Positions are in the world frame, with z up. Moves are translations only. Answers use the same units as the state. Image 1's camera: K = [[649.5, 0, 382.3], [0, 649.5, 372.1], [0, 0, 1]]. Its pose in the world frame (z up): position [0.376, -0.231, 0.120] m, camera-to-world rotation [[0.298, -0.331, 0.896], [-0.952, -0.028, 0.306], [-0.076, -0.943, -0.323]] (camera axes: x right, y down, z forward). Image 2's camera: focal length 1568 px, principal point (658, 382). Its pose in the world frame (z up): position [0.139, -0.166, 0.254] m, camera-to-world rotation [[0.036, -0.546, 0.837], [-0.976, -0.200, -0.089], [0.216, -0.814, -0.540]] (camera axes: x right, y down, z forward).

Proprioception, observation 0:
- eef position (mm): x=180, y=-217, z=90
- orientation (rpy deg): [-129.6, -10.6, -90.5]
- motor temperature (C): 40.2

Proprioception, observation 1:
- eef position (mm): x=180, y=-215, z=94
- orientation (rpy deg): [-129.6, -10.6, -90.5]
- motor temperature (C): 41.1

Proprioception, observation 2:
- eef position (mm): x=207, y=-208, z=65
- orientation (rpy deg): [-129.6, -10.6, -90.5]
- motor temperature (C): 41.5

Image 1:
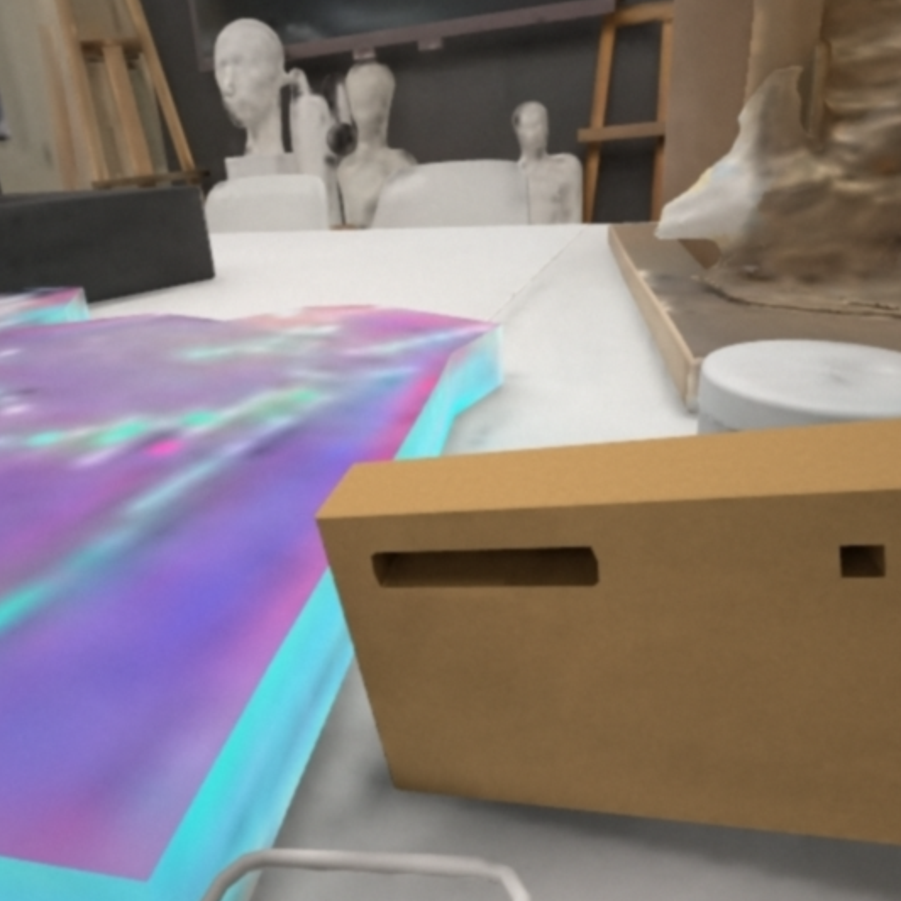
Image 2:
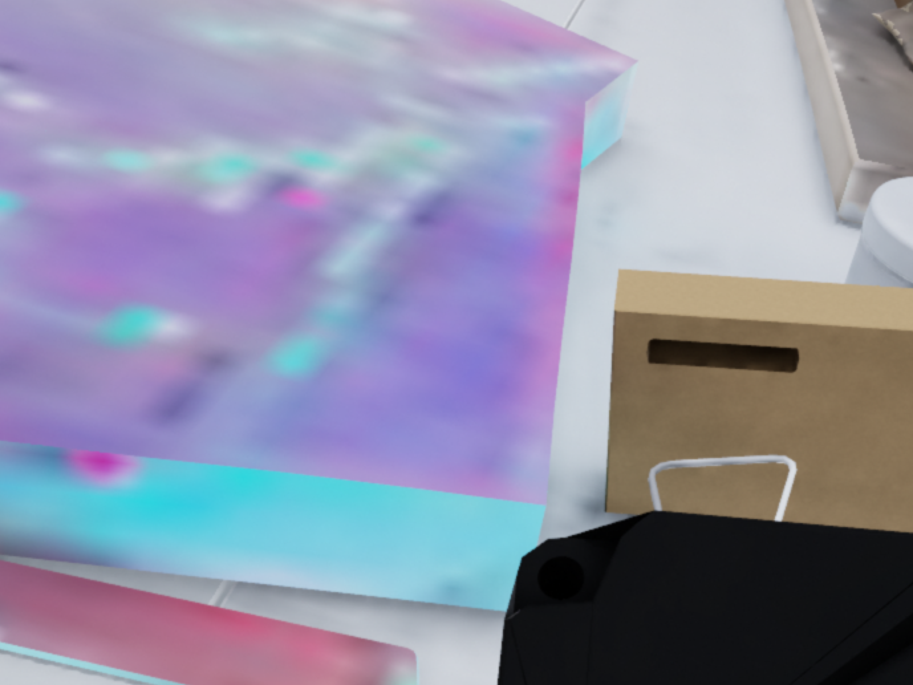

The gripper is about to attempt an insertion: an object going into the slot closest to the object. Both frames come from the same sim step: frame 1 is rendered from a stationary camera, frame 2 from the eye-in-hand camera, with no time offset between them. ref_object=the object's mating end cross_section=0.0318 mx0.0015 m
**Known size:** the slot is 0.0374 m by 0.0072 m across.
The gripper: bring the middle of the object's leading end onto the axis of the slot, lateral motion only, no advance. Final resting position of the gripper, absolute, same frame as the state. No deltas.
x=207, y=-209, z=60
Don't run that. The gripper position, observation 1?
x=180, y=-215, z=94
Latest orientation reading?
[-129.6, -10.6, -90.5]
